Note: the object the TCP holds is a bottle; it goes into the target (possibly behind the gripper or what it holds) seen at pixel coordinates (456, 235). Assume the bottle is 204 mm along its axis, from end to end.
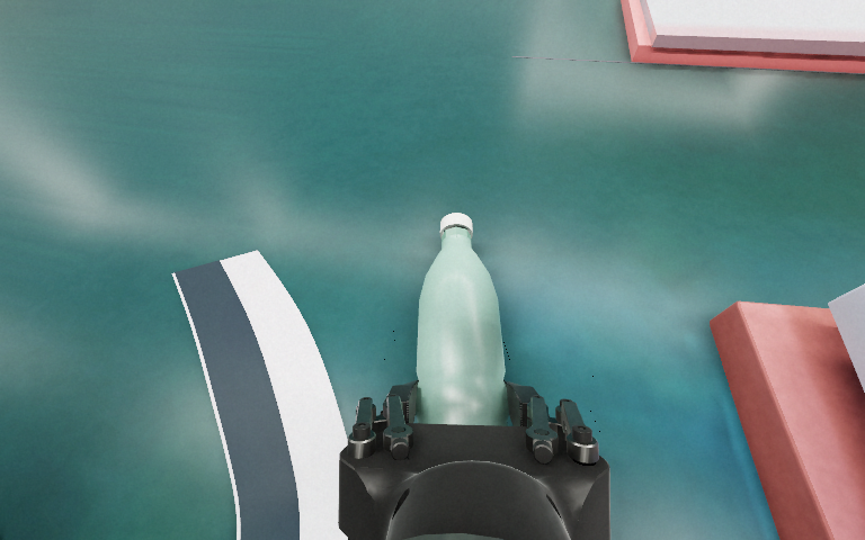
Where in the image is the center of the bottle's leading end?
(456, 236)

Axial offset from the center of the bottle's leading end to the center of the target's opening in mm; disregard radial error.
15 mm

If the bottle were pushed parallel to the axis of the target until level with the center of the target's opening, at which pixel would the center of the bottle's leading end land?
(456, 223)

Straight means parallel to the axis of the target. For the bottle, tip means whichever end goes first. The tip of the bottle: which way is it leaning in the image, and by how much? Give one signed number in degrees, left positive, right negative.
1.5°

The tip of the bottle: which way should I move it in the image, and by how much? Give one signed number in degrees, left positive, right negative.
-1.5°

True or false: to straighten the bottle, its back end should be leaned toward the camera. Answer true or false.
true

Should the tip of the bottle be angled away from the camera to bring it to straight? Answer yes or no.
yes

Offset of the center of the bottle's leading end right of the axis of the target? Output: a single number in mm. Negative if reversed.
0

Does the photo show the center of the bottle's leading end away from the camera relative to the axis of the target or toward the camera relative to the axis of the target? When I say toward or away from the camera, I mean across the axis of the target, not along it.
Toward
